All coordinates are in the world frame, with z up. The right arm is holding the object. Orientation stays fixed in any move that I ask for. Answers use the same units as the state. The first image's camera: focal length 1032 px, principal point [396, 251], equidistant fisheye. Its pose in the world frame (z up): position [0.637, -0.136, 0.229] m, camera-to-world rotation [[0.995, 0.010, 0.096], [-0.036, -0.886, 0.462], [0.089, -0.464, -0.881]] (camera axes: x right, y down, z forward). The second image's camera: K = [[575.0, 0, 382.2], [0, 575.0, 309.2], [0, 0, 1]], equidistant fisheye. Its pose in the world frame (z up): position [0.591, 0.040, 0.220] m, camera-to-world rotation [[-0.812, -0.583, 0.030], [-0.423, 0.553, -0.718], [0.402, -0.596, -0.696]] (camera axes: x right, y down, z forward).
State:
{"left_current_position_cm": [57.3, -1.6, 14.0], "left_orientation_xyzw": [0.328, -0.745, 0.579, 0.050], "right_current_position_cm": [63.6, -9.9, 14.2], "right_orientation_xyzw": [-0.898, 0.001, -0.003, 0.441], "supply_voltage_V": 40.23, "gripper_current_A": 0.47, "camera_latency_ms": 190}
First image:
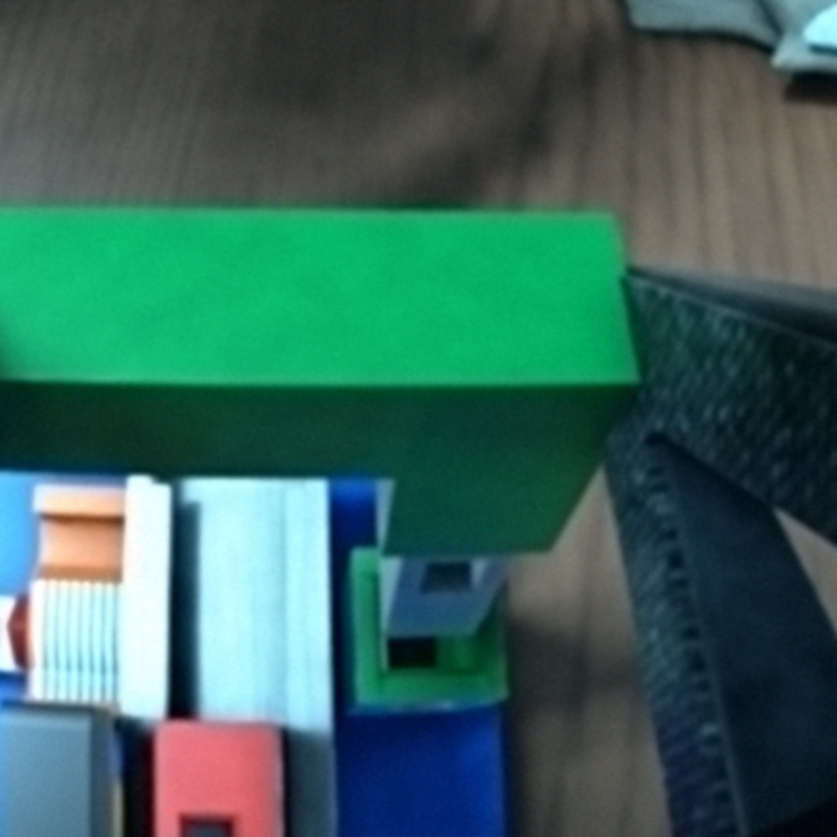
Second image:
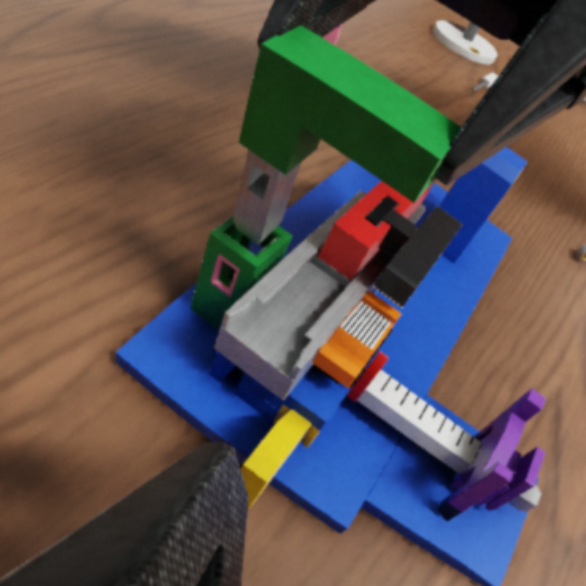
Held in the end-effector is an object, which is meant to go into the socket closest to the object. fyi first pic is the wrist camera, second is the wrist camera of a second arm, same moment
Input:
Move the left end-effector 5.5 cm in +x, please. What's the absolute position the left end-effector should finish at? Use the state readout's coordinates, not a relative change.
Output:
[62.8, -1.6, 14.0]

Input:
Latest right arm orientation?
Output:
[-0.898, 0.001, -0.003, 0.441]

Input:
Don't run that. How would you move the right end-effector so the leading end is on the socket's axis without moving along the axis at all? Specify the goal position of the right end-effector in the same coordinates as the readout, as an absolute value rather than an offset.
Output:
[63.8, -10.2, 14.2]
